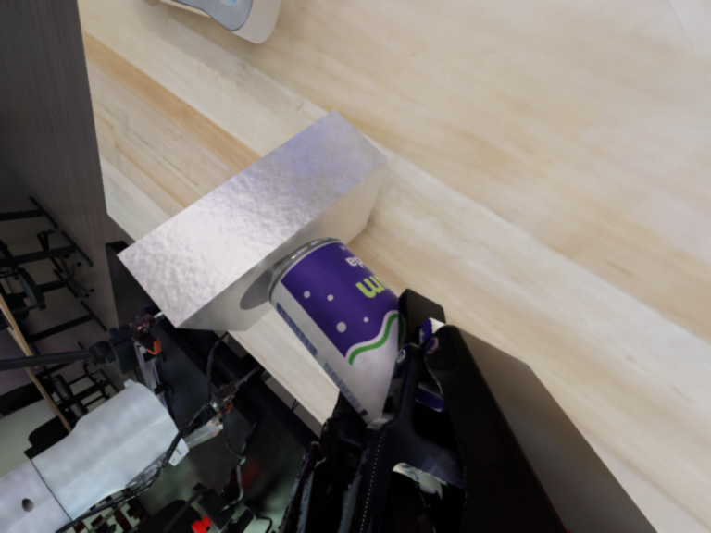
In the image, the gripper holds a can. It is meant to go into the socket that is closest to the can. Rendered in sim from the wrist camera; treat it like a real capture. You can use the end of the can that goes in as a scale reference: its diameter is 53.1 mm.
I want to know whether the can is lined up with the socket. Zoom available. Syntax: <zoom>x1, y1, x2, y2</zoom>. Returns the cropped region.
<zoom>180, 130, 540, 490</zoom>
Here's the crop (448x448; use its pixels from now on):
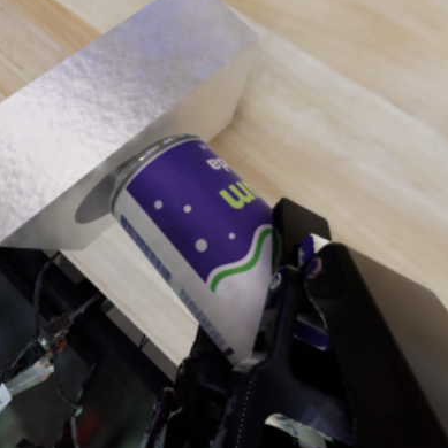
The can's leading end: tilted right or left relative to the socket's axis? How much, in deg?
right, 1°
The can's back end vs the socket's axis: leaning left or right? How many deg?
left, 1°
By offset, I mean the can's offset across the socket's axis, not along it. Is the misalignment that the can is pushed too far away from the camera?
No
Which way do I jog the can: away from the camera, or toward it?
away
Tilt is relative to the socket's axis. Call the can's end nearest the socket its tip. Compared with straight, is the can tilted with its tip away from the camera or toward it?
It's tilted with its tip away from the camera.
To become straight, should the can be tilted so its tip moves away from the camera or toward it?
It should be tilted so its tip moves toward the camera.
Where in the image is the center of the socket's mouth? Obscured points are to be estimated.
x=123, y=185
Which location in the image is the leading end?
x=153, y=170
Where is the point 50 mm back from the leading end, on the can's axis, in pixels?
x=225, y=250
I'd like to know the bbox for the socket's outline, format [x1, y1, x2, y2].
[74, 146, 165, 223]
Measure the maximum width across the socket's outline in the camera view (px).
114 px
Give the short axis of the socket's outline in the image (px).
32 px
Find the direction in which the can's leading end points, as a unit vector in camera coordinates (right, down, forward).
[-0.67, -0.67, 0.30]
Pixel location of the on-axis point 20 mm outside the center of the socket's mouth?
x=150, y=215
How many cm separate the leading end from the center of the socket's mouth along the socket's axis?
0.67 cm
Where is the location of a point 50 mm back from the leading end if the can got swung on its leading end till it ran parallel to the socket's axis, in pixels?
x=227, y=249
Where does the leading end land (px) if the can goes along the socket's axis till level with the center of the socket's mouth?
x=144, y=160
